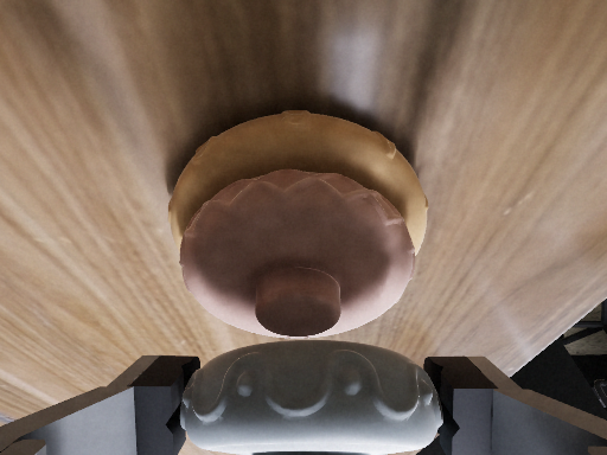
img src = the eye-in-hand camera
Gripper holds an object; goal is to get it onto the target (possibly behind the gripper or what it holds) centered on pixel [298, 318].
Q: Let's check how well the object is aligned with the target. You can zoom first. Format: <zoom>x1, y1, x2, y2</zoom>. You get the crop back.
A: <zoom>170, 145, 480, 455</zoom>
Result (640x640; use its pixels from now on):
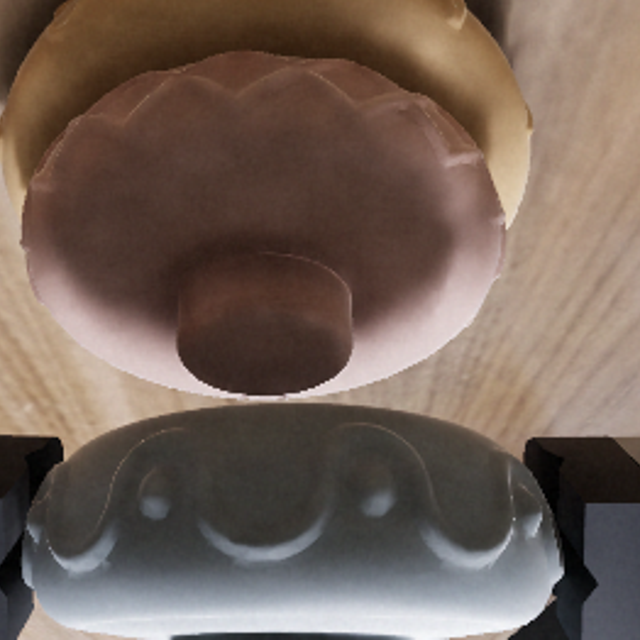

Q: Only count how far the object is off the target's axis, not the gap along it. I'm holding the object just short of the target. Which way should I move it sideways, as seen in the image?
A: Left.

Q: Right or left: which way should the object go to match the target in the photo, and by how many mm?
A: Left, 3.2 mm

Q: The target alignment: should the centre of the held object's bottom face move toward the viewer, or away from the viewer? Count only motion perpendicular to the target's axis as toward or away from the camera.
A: Toward

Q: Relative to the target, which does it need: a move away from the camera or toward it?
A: toward

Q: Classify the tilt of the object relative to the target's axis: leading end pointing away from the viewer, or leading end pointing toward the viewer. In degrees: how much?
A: Toward, 7 degrees

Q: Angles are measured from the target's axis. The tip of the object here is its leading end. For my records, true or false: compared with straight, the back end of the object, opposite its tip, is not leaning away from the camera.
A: False

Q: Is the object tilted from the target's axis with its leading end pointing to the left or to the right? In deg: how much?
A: Right, 1 degree

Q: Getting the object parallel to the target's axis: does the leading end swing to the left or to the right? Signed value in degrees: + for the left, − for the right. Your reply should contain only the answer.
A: 1
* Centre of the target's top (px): (265, 358)
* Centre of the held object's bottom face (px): (289, 466)
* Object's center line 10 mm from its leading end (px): (290, 555)
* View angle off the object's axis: 76 degrees
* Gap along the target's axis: 14.4 mm
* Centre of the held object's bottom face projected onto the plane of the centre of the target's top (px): (287, 365)
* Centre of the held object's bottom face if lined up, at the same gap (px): (265, 461)
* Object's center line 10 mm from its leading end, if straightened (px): (292, 553)
